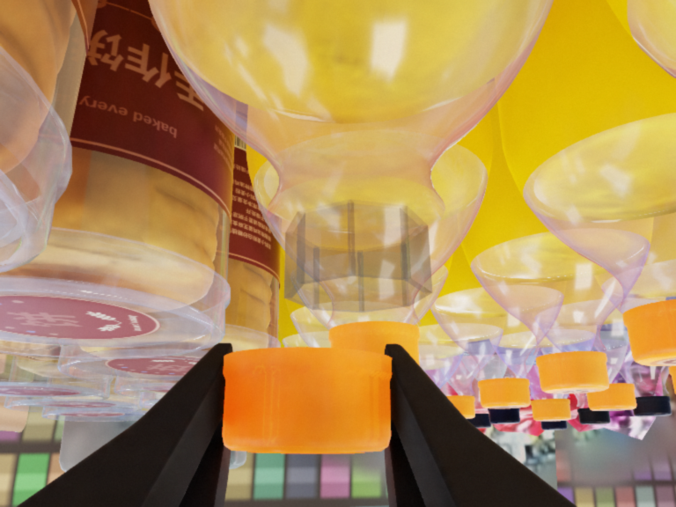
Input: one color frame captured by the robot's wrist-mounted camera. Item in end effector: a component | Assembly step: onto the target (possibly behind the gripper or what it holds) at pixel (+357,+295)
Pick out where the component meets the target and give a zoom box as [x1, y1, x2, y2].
[120, 97, 530, 507]
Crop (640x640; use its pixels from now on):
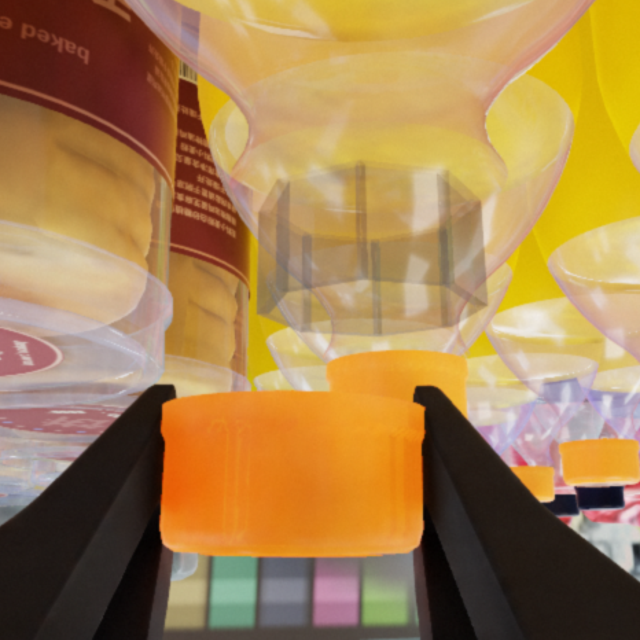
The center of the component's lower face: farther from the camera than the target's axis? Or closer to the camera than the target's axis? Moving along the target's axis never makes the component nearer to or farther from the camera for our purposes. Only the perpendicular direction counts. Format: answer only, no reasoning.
Farther
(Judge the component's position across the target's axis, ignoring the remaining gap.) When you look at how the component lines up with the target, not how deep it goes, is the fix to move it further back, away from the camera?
No
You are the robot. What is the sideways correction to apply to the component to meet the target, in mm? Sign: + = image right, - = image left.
+9.0 mm
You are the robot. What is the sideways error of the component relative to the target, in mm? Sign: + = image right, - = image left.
-9.0 mm
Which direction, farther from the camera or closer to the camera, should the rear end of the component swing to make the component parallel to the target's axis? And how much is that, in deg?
1 degree closer
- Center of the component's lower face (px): [294, 410]
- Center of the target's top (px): [370, 309]
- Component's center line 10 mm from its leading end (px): [292, 496]
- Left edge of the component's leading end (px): [163, 409]
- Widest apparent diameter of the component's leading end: 264 px
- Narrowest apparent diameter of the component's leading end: 35 px
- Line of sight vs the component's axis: 83 degrees
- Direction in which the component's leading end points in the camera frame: [0.01, -0.95, 0.31]
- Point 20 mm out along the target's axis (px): [375, 492]
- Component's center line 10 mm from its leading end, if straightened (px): [294, 496]
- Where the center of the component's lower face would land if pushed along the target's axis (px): [295, 332]
